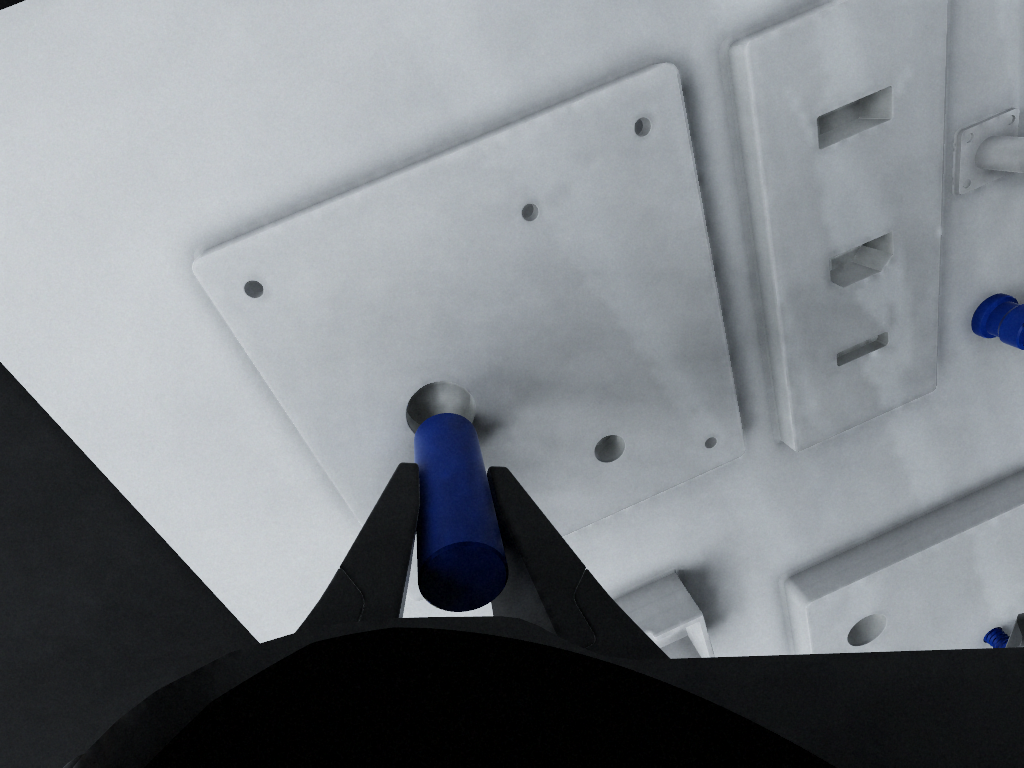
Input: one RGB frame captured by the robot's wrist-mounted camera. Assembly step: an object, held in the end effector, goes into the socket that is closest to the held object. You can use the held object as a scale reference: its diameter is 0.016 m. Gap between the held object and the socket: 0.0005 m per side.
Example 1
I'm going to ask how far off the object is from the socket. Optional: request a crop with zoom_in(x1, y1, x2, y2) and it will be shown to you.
zoom_in(300, 350, 580, 630)
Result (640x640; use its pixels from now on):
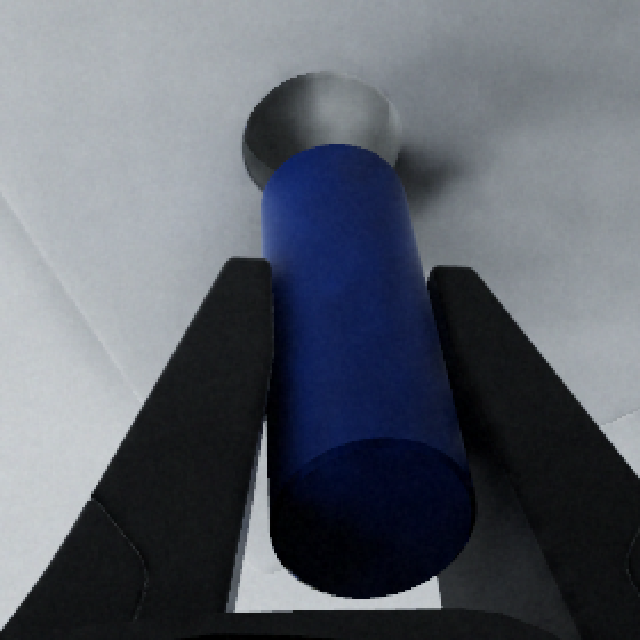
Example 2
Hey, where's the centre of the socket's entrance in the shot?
(322, 143)
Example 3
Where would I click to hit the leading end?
(333, 206)
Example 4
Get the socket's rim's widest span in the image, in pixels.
158 px
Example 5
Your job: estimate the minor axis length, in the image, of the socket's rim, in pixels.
136 px
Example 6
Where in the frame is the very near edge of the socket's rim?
(306, 74)
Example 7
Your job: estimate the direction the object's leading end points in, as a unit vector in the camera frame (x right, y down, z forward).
[-0.17, -0.41, 0.90]
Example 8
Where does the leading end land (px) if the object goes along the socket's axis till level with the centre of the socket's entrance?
(331, 195)
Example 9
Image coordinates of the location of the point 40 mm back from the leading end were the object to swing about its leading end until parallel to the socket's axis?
(392, 452)
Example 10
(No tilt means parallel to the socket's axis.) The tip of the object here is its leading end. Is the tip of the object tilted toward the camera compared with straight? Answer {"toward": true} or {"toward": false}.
{"toward": false}
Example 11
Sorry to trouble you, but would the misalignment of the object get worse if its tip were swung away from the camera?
Yes
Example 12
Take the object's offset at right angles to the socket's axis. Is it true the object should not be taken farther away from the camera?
Yes
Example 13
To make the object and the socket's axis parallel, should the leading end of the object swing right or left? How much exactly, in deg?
left, 3.0°
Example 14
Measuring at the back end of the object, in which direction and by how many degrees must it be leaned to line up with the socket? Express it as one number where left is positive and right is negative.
-3.0°
